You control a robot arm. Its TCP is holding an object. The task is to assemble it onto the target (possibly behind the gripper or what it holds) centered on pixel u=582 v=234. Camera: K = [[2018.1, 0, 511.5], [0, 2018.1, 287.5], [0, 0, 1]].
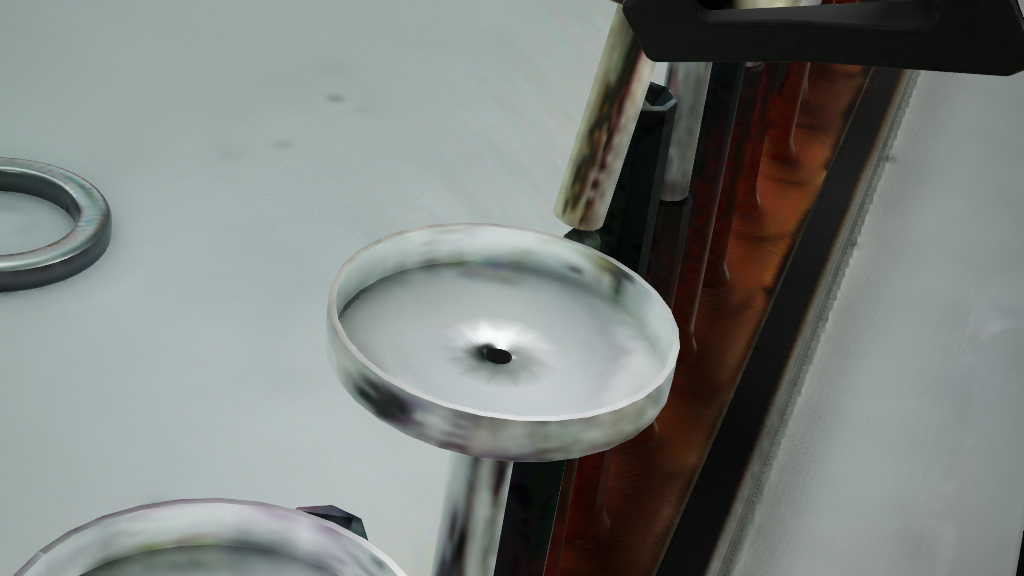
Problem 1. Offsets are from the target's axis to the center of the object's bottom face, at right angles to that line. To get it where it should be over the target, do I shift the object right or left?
right
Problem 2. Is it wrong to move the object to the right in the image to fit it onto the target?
No
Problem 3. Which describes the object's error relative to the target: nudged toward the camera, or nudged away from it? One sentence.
It's nudged away from the camera.
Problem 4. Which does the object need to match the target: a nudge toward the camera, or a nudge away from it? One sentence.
It needs a nudge toward the camera.
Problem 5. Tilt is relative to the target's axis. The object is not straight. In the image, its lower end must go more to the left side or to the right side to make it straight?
right
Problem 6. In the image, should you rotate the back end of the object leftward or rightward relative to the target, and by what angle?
Leftward, 8.0°
